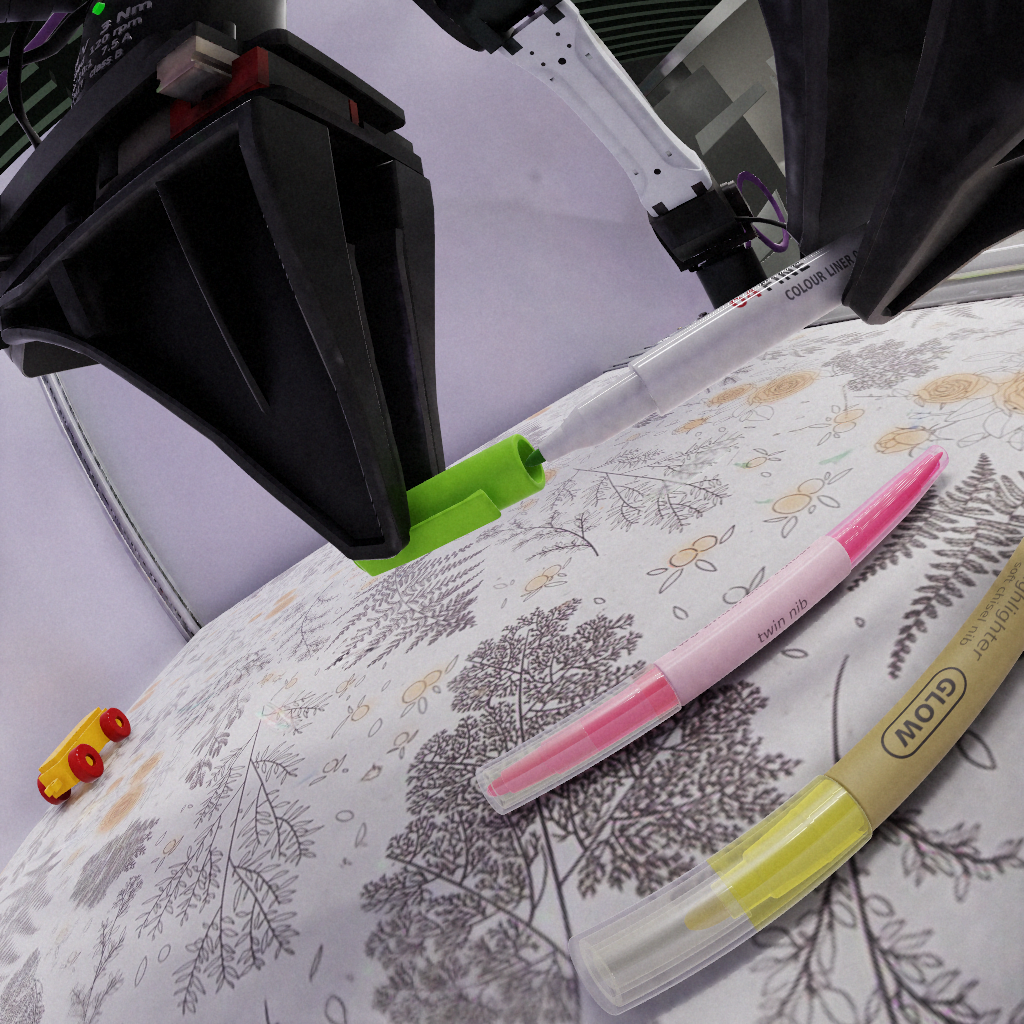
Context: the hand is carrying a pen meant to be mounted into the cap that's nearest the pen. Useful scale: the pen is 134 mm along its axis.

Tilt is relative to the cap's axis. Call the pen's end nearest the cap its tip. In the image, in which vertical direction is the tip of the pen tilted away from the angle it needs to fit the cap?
Down
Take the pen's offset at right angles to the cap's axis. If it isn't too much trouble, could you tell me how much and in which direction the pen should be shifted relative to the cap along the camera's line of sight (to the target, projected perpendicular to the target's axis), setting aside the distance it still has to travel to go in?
5.3 mm away from the camera
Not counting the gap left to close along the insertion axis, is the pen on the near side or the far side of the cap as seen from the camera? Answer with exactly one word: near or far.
near
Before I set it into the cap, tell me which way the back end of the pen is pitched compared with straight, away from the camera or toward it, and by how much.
Away from the camera by 9°
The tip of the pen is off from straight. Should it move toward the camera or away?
away
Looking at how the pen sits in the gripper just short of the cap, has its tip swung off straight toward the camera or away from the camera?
Its tip has swung 9° toward the camera.
